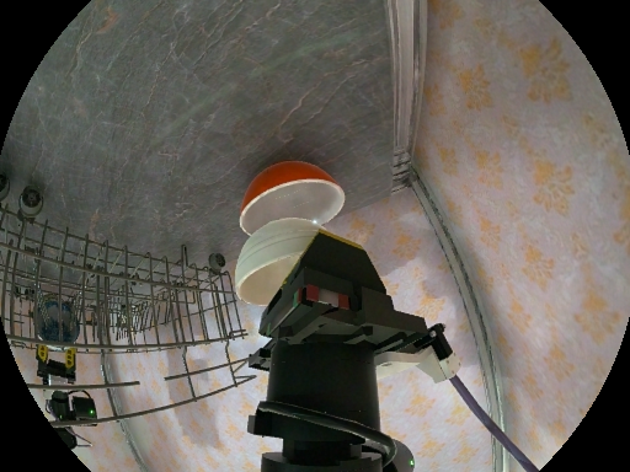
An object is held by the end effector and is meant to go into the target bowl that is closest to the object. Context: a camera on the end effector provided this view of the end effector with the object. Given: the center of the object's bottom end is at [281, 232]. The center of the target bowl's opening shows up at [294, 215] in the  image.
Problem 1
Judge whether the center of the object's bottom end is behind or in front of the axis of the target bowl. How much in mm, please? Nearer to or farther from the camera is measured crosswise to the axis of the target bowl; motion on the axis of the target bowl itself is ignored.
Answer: Hard to tell from this view: somewhere between 6.0 mm behind and 19.0 mm behind. I'd look again from closer, or from another side.

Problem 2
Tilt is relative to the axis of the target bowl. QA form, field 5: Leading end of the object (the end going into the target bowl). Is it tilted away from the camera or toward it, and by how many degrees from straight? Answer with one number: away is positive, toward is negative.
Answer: 11°

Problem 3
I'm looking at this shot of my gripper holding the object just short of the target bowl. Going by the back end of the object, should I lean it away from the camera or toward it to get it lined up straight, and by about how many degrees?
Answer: Away from the camera, 11°
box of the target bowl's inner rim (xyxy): [242, 182, 342, 238]
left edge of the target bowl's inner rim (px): [245, 229]
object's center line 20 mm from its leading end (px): [285, 247]
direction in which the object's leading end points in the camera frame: [-0.29, -0.80, 0.53]
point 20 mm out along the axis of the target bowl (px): [299, 231]
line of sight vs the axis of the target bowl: 62°
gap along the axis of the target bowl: 10.9 mm
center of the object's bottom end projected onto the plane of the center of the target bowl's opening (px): [279, 223]
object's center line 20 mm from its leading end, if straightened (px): [285, 248]
